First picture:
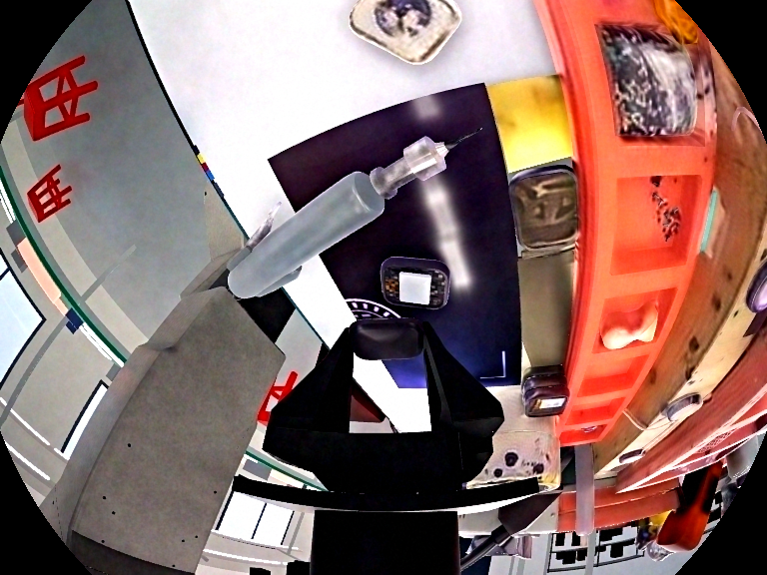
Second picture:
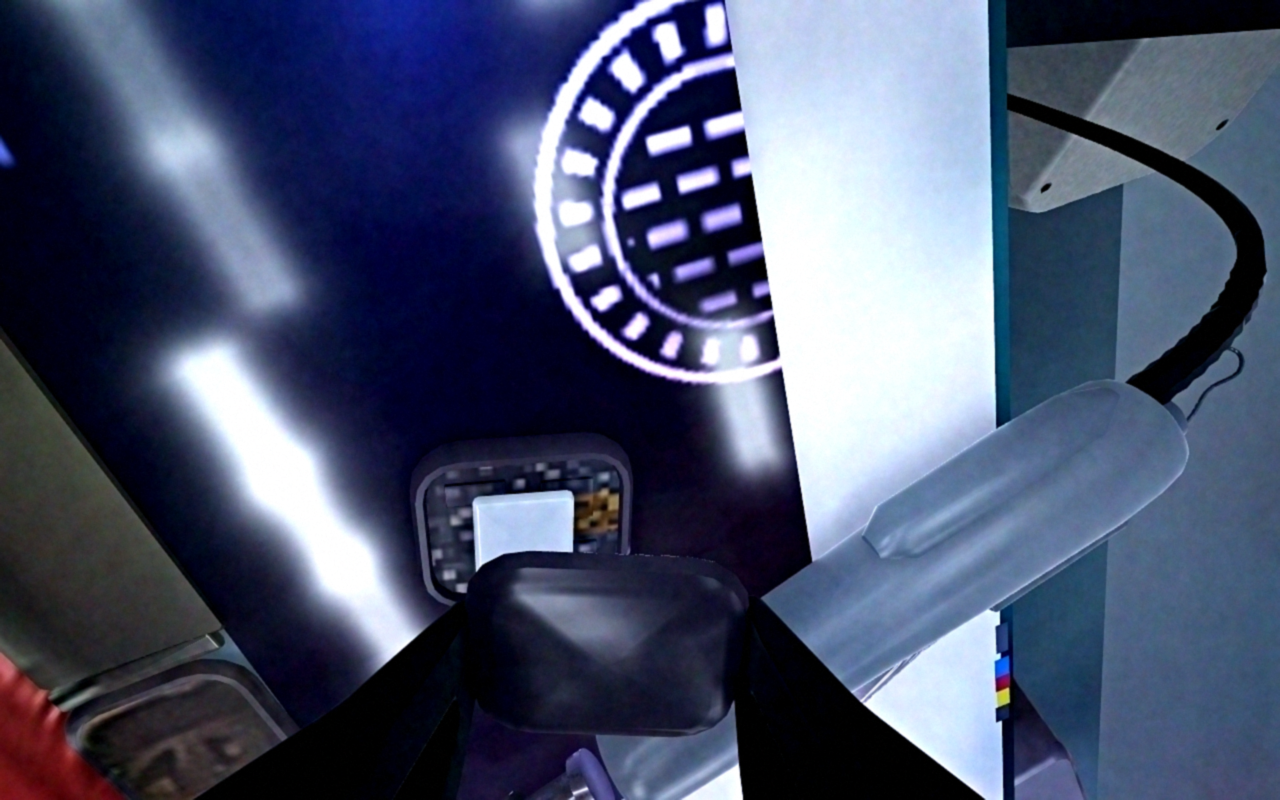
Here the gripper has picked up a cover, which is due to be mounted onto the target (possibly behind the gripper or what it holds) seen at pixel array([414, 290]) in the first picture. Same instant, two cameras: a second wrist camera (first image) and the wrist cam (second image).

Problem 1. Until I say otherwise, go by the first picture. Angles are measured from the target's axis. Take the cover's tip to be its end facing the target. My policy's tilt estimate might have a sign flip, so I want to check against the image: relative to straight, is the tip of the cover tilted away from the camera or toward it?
The tip is tilted away from the camera.
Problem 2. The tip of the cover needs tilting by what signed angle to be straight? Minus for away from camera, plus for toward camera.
+4.0°
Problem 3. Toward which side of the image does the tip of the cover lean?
Left
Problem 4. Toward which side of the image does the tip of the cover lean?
Left
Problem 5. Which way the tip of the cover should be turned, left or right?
It should be turned to the right.
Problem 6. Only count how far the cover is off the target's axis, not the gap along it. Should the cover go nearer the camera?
Yes
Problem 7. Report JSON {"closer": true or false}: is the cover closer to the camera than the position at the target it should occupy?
{"closer": false}
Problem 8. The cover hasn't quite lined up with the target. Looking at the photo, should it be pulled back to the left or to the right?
It should be pulled back to the right.
